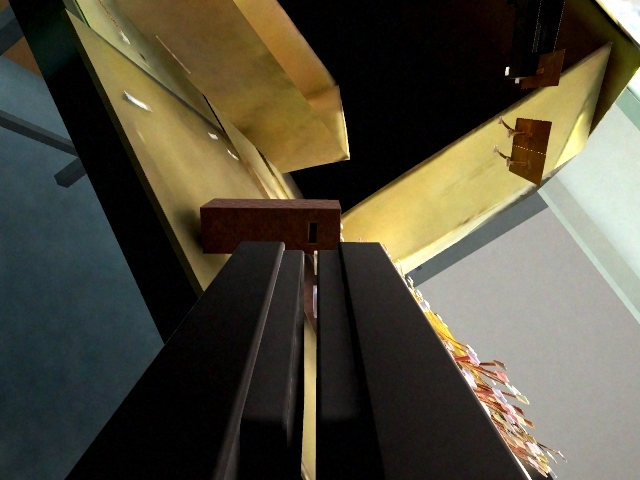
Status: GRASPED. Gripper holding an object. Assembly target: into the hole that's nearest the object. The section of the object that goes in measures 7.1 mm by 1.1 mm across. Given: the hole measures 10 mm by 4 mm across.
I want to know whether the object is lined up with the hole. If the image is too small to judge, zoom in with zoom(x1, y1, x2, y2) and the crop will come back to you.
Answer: zoom(260, 200, 370, 310)
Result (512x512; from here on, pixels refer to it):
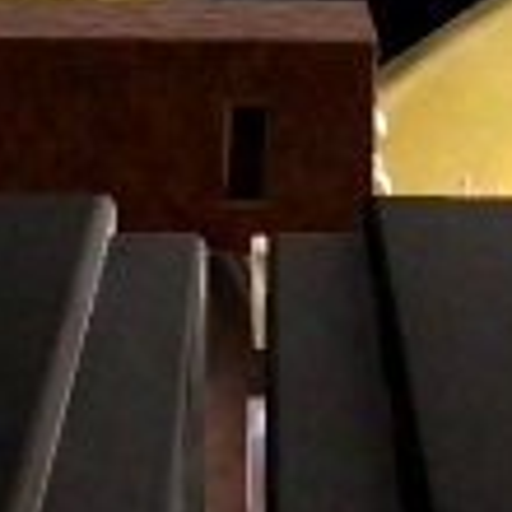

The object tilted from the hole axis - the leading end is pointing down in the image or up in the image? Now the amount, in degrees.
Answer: 0°

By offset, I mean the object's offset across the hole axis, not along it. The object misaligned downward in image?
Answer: No

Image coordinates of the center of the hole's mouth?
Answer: (244, 152)

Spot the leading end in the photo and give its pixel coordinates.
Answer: (259, 278)

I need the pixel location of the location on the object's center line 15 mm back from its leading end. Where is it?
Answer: (261, 341)

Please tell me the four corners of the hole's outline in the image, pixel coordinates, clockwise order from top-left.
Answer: (225, 105), (263, 105), (263, 199), (225, 199)

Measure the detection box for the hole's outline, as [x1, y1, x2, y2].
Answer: [225, 105, 263, 199]

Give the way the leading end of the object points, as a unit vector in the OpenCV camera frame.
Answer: [-0.02, -0.25, 0.97]

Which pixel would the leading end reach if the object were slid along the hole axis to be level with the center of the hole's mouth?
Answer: (263, 136)

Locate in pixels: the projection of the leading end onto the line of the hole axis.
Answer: (234, 299)

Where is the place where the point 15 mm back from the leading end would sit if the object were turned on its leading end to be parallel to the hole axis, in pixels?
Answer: (257, 343)
